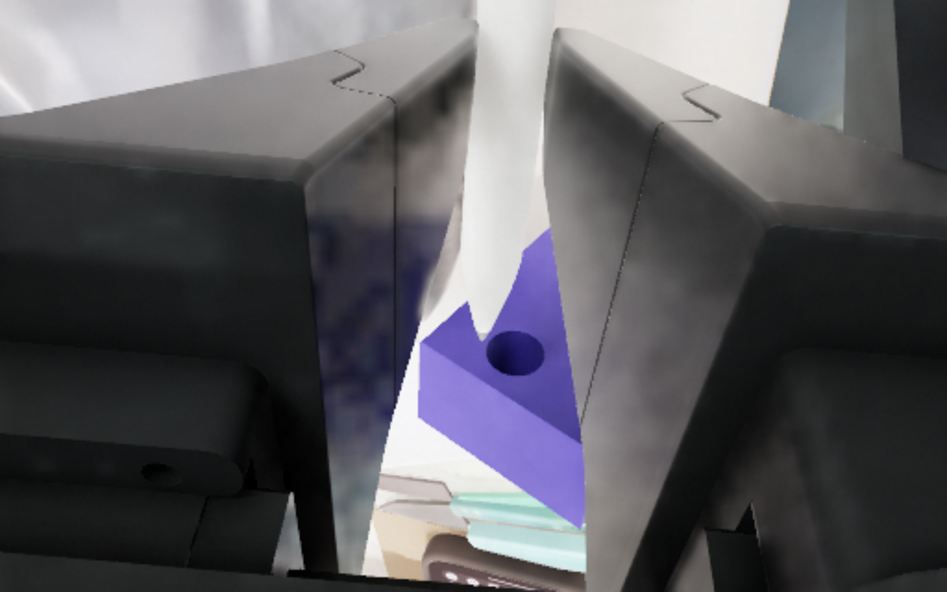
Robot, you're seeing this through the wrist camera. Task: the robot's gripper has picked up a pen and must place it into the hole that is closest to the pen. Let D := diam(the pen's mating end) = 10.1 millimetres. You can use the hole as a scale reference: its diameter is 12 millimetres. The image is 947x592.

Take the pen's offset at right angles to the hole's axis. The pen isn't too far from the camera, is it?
No, it isn't.
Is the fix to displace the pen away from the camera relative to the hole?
Yes
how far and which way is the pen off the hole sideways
6.7 mm left
